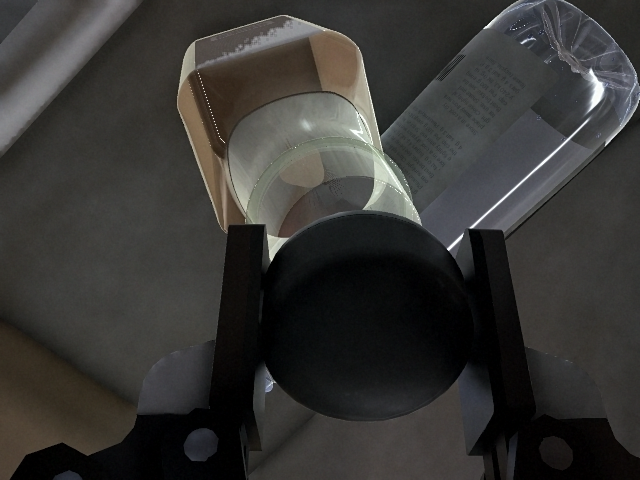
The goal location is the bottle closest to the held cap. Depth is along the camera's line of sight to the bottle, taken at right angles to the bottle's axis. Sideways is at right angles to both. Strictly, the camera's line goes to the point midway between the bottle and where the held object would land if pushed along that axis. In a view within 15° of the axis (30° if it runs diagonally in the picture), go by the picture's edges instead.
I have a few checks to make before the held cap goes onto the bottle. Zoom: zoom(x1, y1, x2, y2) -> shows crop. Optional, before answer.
zoom(150, 110, 520, 480)
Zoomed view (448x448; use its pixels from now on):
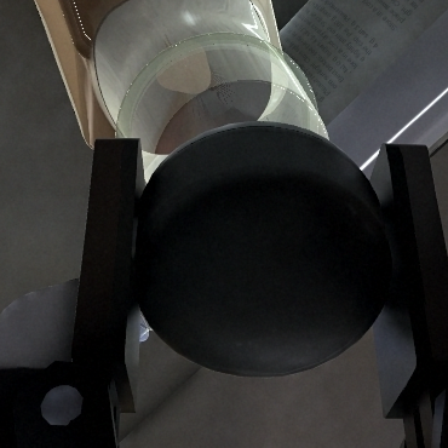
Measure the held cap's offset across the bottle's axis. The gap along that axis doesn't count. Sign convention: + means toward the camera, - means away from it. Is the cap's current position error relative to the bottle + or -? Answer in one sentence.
The error is -.
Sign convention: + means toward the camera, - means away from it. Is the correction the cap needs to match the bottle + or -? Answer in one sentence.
The correction is +.
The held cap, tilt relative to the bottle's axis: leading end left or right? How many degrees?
11° right
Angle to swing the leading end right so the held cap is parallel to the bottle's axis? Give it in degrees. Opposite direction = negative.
-11
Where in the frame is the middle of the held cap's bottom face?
(256, 227)
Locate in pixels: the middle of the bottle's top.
(244, 169)
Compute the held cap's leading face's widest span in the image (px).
241
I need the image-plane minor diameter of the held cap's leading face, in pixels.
201
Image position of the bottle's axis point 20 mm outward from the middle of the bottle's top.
(275, 223)
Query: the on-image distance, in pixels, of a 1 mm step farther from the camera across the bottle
5.3
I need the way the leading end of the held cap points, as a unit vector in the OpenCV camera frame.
[0.00, -0.46, 0.89]
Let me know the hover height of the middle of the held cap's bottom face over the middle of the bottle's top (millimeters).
5.3
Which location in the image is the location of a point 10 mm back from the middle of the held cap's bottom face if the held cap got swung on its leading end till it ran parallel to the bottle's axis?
(271, 257)
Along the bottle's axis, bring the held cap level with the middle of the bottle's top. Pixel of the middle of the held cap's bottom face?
(248, 213)
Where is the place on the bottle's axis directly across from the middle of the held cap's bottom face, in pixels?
(251, 182)
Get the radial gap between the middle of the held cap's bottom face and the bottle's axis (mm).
8.4
